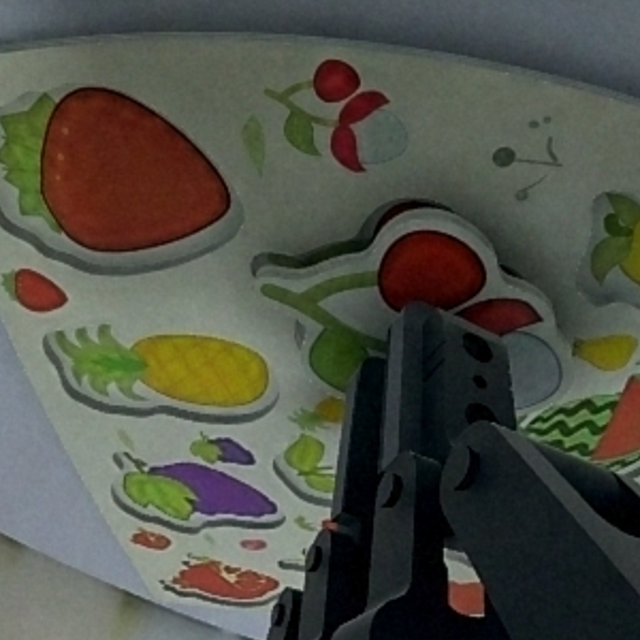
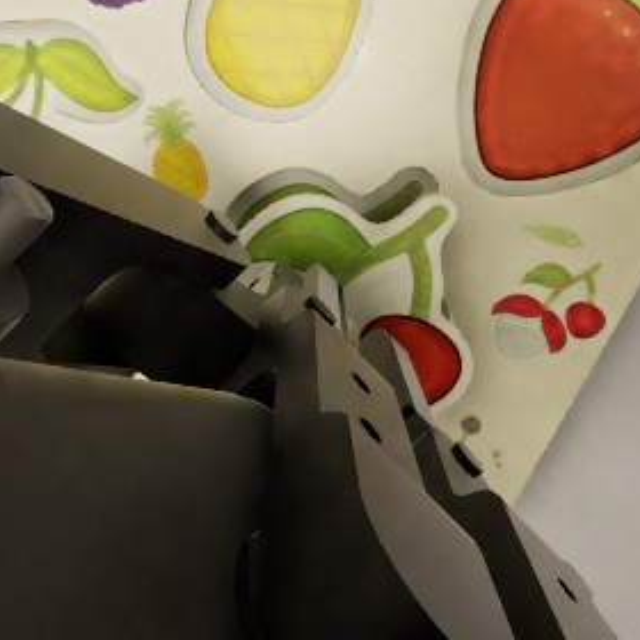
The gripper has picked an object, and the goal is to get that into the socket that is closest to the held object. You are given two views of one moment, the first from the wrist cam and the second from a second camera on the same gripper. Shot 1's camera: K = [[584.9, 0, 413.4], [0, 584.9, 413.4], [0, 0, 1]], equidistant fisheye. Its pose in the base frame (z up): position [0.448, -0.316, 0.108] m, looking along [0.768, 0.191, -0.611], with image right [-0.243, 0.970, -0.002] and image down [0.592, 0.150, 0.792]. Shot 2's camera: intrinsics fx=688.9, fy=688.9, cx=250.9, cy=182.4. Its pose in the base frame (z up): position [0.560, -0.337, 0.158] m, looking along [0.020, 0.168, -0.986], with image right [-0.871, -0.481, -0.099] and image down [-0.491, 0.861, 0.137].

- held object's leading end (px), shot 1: (424, 336)
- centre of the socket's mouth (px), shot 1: (413, 321)
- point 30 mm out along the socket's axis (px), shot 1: (413, 423)
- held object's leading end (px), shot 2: (311, 326)
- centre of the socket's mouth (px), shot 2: (300, 299)
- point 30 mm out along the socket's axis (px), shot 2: (295, 348)
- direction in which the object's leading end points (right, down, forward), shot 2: [0.12, -0.14, 0.98]
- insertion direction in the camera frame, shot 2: [0.10, -0.14, 0.99]
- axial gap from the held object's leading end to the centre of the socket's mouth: 8.5 mm
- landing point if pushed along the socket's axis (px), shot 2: (312, 313)
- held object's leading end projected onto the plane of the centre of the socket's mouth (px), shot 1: (424, 310)
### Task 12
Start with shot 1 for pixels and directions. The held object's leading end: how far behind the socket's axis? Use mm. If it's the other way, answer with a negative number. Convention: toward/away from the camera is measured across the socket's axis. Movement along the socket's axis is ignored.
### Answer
-3.5
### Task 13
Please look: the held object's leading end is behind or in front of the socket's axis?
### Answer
in front
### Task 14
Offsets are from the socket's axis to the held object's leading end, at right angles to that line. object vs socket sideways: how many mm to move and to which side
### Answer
2.5 mm, left
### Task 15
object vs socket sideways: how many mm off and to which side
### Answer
2.5 mm, right
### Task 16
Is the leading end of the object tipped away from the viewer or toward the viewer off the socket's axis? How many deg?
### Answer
1 degree toward
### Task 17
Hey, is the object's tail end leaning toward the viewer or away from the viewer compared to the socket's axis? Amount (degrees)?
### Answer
1 degree away
